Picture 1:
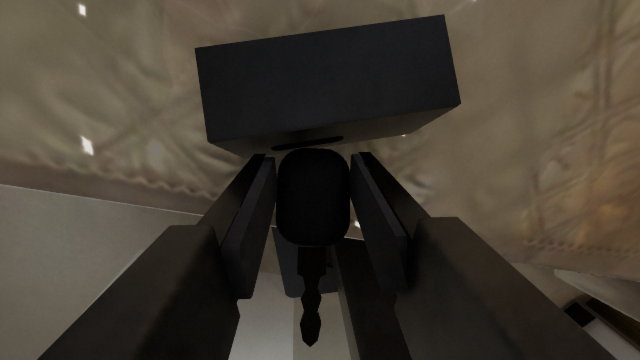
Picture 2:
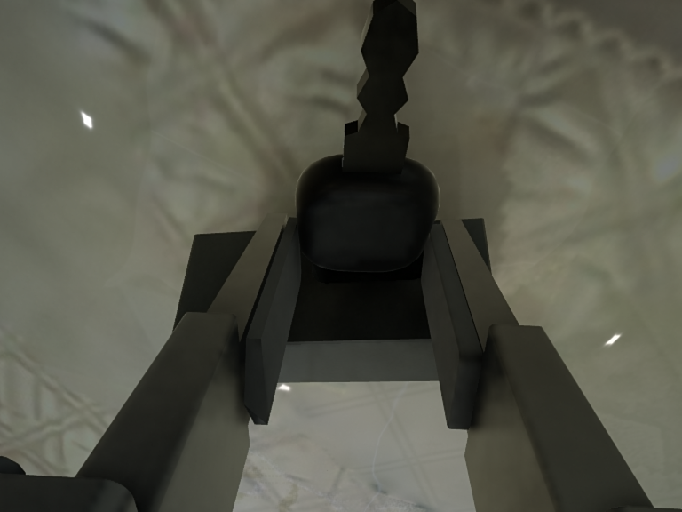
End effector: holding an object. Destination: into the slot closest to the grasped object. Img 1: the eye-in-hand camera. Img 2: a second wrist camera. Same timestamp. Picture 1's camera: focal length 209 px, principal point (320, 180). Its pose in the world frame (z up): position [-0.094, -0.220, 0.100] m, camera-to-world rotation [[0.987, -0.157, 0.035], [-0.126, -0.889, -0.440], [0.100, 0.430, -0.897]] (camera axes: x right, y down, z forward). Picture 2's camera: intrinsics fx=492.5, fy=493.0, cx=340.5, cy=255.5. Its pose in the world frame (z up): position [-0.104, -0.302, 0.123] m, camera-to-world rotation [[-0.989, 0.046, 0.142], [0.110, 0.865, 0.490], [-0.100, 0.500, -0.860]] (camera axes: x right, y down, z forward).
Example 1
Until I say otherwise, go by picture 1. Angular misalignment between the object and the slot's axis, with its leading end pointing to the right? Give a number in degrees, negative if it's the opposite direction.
10

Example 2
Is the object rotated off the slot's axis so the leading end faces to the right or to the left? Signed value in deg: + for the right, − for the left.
10

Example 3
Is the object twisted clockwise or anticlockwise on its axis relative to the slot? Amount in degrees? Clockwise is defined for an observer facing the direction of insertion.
0°

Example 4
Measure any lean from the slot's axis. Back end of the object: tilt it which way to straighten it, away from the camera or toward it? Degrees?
Away from the camera, 6°

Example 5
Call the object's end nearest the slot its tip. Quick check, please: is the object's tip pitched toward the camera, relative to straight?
No

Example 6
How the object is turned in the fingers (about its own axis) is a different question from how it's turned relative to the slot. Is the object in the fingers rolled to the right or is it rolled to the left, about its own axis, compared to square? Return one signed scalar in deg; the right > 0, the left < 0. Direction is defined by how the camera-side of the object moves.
-1
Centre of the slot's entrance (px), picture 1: (307, 143)
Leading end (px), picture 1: (314, 149)
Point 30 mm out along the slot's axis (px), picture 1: (319, 221)
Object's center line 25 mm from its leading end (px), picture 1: (312, 215)
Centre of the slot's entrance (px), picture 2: (369, 263)
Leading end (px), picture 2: (358, 259)
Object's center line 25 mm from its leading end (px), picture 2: (367, 201)
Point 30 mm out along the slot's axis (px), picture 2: (353, 181)
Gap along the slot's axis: 2.5 mm
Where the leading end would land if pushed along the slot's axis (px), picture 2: (359, 264)
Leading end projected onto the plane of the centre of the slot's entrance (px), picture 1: (313, 142)
